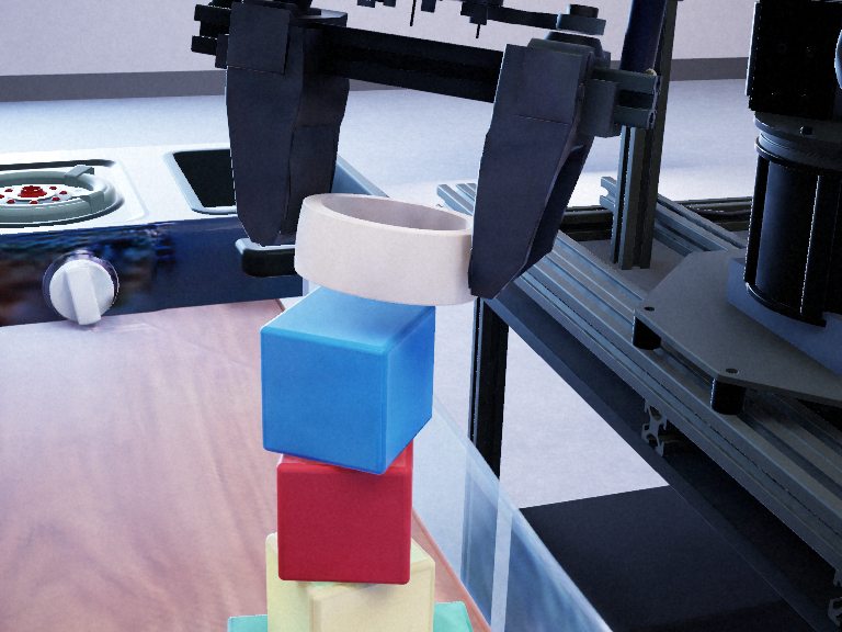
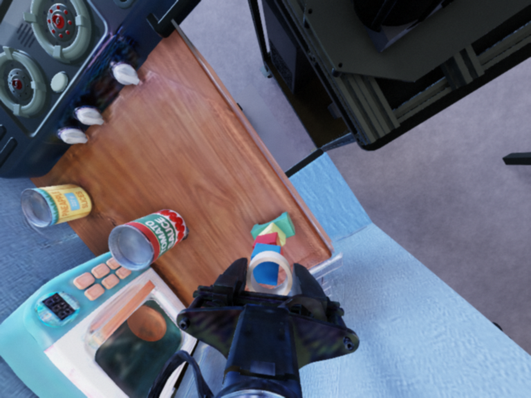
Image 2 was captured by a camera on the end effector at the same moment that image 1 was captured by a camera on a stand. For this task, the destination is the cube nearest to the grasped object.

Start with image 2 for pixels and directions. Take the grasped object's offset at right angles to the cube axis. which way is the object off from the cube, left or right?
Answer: right
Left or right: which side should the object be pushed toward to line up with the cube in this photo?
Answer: left
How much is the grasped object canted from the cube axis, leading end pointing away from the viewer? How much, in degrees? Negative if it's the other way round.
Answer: 10
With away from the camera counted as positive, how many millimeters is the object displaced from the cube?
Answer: -5.8 mm
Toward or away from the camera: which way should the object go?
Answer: Away from the camera
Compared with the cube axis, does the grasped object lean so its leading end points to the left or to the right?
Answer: Left
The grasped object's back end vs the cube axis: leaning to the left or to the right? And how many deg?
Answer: Right, 3°
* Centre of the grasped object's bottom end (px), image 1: (386, 280)
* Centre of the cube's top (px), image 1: (350, 313)
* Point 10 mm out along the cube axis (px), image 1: (351, 269)
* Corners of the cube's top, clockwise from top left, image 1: (256, 326), (320, 282), (438, 301), (385, 349)
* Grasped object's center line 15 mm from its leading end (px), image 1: (397, 212)
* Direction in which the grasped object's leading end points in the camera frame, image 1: [-0.15, 0.96, 0.23]
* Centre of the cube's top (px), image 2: (264, 271)
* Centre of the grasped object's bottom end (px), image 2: (269, 271)
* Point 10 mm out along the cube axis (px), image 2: (262, 277)
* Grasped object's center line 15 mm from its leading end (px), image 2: (269, 279)
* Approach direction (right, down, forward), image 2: [0.13, -0.20, 0.97]
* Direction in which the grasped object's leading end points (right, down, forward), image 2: [0.05, -0.04, 1.00]
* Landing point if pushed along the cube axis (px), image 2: (270, 267)
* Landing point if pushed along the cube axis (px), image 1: (386, 310)
